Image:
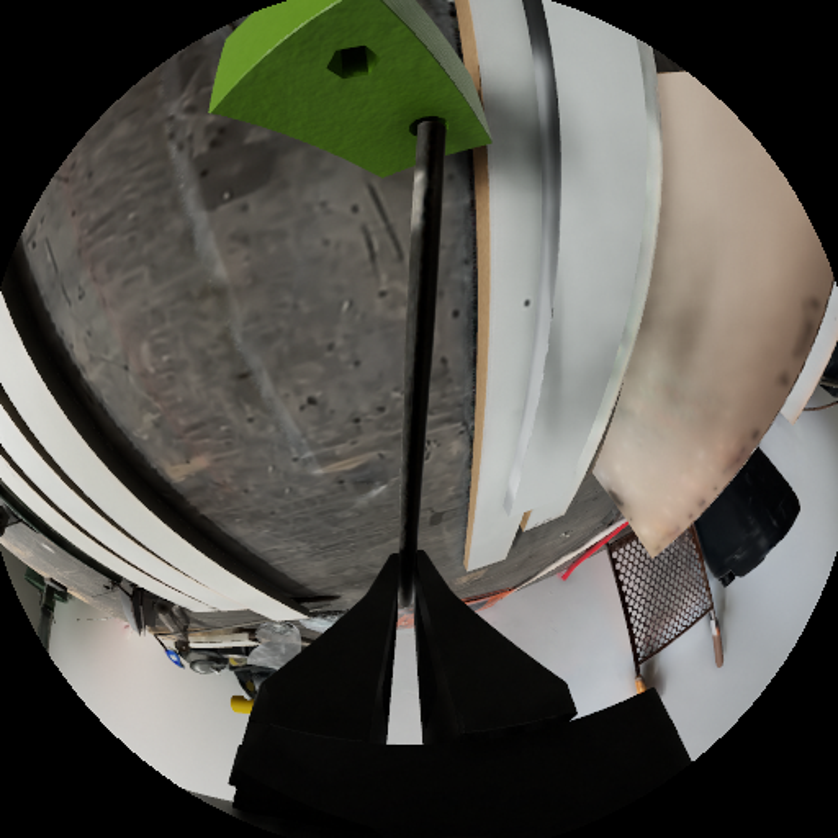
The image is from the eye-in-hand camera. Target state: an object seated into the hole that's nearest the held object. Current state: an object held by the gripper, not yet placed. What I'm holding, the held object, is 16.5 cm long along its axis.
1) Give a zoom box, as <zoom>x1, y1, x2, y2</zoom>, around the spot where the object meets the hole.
<zoom>360, 40, 530, 210</zoom>
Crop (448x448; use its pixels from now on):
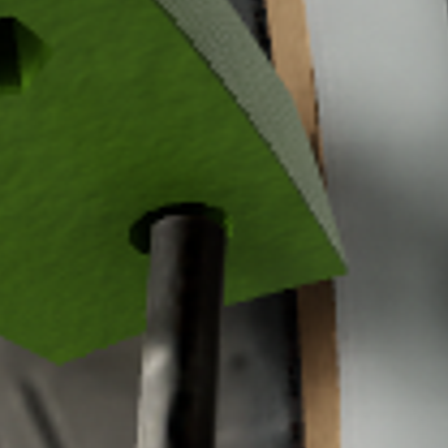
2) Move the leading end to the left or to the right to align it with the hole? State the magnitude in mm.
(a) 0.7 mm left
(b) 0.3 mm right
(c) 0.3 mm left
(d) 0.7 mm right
a
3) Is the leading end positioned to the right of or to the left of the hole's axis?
Right
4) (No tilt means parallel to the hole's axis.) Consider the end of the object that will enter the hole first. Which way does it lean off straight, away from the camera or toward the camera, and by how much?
Toward the camera, 5°
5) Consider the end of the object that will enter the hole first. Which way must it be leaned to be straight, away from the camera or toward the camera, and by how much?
Away from the camera, 5°
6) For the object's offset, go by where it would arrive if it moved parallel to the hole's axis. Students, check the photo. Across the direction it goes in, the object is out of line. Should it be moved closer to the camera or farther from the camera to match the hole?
Farther
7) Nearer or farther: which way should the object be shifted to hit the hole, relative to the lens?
Farther
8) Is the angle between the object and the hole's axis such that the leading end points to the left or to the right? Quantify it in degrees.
Right, 12°
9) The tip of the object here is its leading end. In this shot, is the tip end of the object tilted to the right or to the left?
It's tilted to the right.
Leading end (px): [189, 232]
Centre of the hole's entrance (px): [180, 231]
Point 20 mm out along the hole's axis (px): [214, 388]
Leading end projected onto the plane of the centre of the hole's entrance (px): [183, 207]
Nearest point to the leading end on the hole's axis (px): [186, 256]
